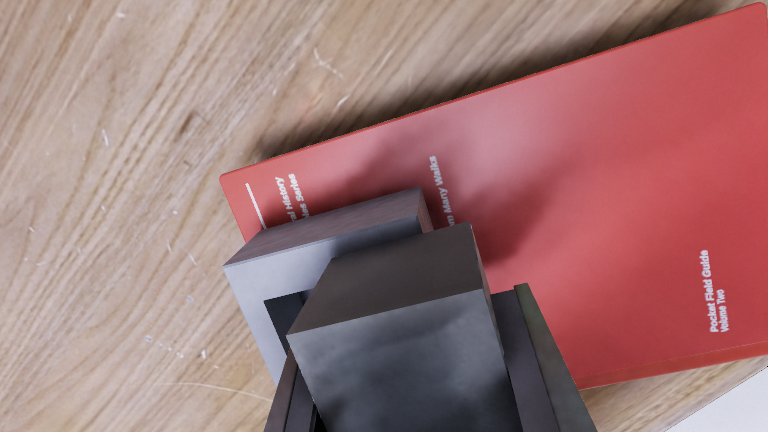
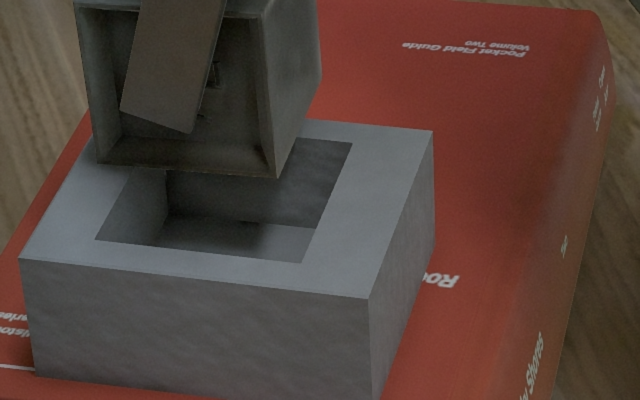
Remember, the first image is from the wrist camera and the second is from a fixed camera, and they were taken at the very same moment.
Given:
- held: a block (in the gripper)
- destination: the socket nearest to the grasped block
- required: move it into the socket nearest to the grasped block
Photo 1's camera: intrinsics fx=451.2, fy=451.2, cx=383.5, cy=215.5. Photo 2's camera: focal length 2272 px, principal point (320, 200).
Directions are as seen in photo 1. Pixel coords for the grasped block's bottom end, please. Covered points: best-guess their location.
(419, 303)
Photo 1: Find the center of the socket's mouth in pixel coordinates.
(354, 346)
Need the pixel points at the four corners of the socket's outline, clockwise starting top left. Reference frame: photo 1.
(262, 300), (402, 266), (443, 391), (312, 416)
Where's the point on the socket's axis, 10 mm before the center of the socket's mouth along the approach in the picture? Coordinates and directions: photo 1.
(350, 361)
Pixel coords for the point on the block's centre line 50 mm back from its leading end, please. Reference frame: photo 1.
(411, 388)
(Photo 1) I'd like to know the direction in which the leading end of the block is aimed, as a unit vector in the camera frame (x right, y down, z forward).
[0.12, -0.30, 0.95]
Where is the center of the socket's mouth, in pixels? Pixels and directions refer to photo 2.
(226, 190)
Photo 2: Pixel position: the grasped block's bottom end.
(212, 119)
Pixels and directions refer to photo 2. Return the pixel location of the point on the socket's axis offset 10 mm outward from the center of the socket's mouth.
(224, 160)
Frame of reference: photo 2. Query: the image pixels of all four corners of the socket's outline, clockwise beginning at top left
(159, 123), (353, 142), (301, 263), (93, 239)
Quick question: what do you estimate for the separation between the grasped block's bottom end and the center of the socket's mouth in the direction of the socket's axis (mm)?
1.7 mm
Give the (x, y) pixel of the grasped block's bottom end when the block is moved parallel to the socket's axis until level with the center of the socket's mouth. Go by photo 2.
(212, 124)
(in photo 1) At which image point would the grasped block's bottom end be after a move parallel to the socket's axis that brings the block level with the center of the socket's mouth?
(419, 301)
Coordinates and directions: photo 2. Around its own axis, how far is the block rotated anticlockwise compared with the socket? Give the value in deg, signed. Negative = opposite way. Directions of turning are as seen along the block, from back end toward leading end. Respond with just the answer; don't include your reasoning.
1
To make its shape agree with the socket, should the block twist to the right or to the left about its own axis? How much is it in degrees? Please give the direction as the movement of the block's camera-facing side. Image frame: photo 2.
Left, 1 deg
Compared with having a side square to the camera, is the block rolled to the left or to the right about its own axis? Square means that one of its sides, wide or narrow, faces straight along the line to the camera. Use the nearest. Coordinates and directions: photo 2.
Left
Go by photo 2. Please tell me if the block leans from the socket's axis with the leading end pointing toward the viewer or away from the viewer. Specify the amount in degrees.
0 deg
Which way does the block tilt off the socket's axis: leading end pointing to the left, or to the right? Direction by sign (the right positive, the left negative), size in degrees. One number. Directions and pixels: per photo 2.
1
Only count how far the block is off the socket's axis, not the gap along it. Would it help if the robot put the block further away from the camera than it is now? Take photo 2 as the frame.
No
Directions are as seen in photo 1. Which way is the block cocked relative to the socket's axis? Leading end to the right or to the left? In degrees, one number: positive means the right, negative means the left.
1
